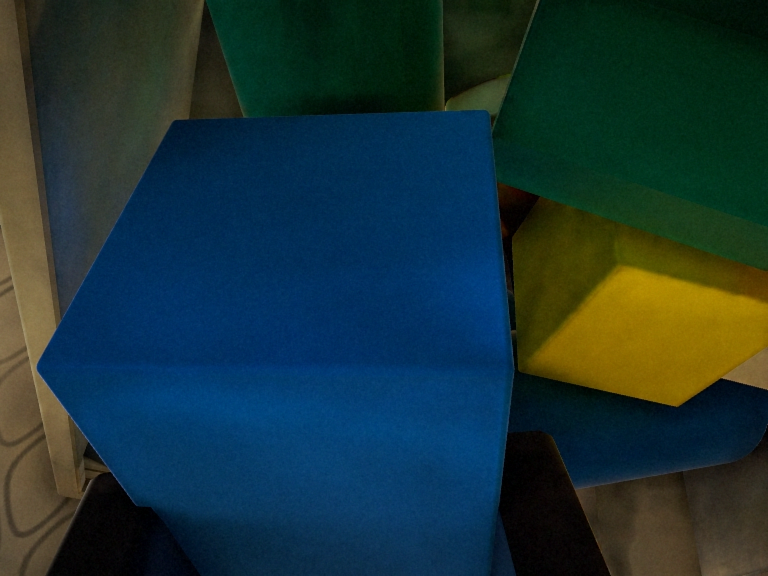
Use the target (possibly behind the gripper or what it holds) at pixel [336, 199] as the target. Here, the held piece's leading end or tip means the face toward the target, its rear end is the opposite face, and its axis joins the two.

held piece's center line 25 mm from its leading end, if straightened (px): [332, 538]
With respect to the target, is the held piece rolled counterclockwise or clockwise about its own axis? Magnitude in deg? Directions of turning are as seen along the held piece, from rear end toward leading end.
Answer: clockwise, 1°
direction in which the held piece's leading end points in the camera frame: [0.06, -0.71, 0.70]
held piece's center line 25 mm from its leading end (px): [335, 526]
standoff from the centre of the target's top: 20.6 mm
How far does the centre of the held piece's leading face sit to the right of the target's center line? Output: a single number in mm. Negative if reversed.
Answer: 5.4
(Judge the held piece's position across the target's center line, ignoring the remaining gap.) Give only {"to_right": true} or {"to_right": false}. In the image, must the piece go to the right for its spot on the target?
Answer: {"to_right": false}
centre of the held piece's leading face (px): [359, 327]
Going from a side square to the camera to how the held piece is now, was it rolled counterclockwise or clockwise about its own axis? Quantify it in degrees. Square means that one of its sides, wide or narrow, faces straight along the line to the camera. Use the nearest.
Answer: counterclockwise, 10°
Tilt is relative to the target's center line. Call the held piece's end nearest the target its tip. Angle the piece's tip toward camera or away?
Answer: toward
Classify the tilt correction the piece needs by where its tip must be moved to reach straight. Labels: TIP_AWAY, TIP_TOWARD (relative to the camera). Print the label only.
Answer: TIP_TOWARD
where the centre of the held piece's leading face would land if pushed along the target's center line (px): [375, 206]
